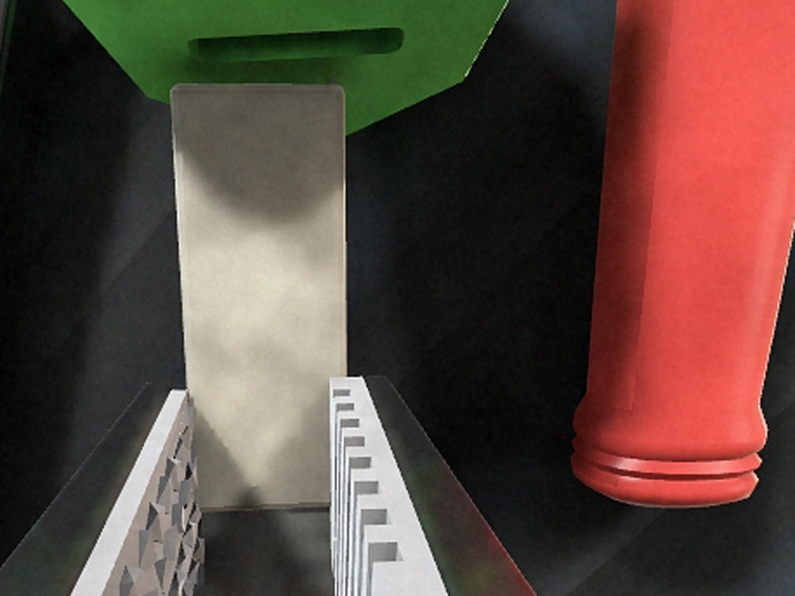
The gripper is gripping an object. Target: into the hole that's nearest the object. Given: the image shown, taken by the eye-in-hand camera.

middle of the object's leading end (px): (260, 74)
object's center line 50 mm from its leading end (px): (264, 498)
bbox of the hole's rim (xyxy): [183, 26, 407, 63]
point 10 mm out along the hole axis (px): (297, 145)
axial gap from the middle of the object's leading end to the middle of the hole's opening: 1.6 mm
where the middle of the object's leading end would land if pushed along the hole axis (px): (260, 59)
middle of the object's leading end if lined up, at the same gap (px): (295, 62)
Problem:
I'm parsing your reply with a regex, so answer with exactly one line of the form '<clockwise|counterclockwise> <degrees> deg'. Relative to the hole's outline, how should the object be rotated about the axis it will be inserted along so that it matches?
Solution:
counterclockwise 8 deg
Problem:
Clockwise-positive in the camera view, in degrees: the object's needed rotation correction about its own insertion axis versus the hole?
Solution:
-8°
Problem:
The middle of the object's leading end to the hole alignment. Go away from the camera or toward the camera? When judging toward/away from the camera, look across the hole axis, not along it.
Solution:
toward
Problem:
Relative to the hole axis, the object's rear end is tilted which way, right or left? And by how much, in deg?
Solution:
left, 1°
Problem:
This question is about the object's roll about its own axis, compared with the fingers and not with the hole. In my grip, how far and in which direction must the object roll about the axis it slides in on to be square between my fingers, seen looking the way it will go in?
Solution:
3° counterclockwise
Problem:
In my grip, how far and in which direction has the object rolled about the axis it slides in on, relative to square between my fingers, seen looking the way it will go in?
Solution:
3° clockwise
